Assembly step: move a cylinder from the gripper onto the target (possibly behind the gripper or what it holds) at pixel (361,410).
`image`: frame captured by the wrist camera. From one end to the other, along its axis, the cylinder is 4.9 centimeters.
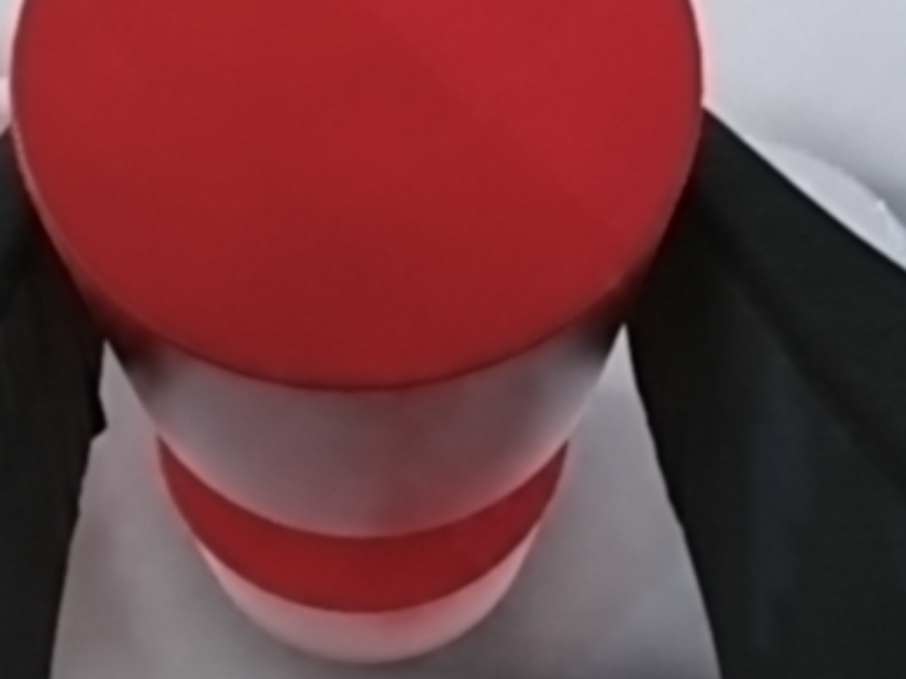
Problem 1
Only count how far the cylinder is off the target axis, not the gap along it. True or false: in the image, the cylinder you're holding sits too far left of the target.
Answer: False
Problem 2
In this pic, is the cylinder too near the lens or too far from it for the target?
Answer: Too far
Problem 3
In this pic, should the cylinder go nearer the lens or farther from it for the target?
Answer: Nearer
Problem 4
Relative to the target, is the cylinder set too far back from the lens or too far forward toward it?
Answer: Too far back from the lens, 2.6 mm.
